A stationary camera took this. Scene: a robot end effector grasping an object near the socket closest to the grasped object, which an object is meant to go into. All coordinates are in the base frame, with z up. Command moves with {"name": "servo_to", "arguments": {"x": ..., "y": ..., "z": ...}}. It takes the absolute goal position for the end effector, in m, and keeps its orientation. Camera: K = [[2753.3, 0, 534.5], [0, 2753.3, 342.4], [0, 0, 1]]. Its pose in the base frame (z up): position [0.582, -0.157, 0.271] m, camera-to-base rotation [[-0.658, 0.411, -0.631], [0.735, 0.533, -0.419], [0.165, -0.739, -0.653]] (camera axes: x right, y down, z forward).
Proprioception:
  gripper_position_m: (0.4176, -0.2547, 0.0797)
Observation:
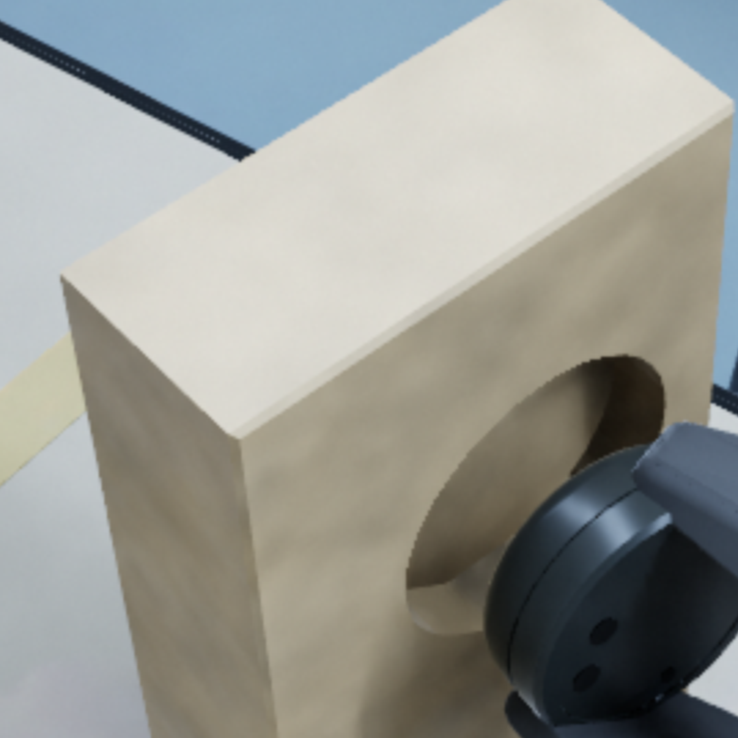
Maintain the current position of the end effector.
{"name": "servo_to", "arguments": {"x": 0.4176, "y": -0.2547, "z": 0.0797}}
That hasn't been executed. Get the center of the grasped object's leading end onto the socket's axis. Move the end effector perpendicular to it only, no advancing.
{"name": "servo_to", "arguments": {"x": 0.4178, "y": -0.2547, "z": 0.0801}}
